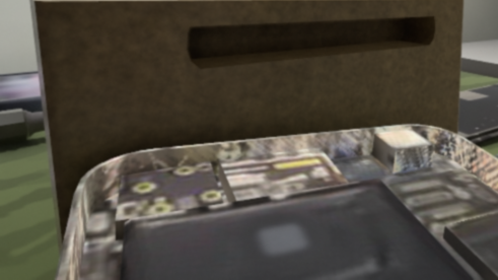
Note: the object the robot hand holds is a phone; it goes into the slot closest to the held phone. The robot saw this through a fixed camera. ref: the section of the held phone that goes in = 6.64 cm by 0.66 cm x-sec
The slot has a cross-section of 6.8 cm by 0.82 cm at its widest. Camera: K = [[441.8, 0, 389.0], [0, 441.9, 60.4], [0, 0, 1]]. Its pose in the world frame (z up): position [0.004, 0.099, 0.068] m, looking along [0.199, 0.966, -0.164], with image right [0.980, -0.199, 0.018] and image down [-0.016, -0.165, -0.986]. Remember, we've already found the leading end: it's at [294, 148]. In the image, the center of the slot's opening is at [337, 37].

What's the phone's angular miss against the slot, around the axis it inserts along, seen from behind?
2.7 degrees clockwise
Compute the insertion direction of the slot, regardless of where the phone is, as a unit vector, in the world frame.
[-0.49, 0.87, 0.00]
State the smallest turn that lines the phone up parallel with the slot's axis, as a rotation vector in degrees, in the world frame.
[-5, -3, 12]
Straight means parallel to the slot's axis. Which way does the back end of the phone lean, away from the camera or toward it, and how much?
Toward the camera, 8.6 degrees.
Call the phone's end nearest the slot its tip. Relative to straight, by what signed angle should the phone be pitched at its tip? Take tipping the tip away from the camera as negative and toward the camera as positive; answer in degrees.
+8.6°
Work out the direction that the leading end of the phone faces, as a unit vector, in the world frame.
[-0.30, 0.95, 0.10]
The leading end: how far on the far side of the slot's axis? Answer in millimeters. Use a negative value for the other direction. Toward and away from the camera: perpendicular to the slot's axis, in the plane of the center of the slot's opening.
-11.6
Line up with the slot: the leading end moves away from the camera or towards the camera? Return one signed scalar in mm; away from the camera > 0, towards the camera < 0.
+11.6
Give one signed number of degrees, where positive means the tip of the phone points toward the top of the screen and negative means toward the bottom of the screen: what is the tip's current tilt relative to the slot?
9.7
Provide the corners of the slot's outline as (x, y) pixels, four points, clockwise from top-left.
[185, 27], [435, 16], [434, 44], [188, 70]
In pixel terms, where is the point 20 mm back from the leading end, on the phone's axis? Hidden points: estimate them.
[334, 202]
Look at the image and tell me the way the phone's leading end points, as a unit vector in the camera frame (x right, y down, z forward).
[-0.48, -0.25, 0.84]
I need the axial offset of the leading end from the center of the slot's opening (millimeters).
15.5 mm
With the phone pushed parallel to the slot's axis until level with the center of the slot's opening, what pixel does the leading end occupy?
[258, 127]
